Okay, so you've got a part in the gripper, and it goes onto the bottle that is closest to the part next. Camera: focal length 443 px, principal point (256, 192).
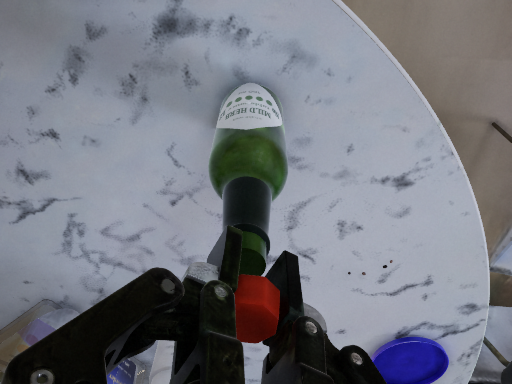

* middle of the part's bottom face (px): (249, 296)
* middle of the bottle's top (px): (243, 265)
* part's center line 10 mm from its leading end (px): (248, 315)
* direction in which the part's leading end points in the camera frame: [0.03, -0.53, 0.84]
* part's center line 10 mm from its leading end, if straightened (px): (249, 315)
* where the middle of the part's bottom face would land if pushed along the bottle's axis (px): (250, 262)
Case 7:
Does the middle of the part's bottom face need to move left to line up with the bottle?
yes
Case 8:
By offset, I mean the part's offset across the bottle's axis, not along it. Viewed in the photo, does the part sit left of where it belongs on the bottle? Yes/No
No
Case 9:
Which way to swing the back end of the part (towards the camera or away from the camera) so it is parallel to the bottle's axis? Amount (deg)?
away, 0.3 degrees
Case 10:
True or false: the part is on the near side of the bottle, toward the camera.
True
